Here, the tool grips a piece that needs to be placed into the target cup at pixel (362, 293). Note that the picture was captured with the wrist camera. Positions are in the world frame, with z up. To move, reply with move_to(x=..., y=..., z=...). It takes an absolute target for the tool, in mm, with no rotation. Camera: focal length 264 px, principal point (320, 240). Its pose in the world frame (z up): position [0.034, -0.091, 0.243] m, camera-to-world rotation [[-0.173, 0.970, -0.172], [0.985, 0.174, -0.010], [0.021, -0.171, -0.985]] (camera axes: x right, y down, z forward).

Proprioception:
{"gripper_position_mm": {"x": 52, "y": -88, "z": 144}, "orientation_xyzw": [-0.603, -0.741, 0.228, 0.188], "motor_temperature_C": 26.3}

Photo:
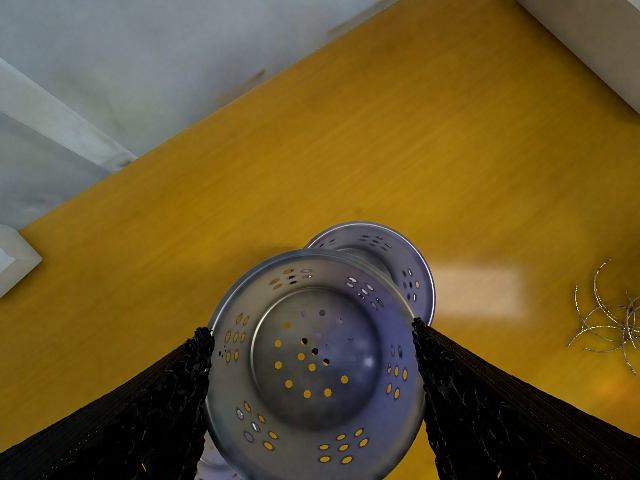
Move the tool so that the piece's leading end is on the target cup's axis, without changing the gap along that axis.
move_to(x=23, y=-69, z=144)
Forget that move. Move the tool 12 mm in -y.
move_to(x=52, y=-100, z=144)
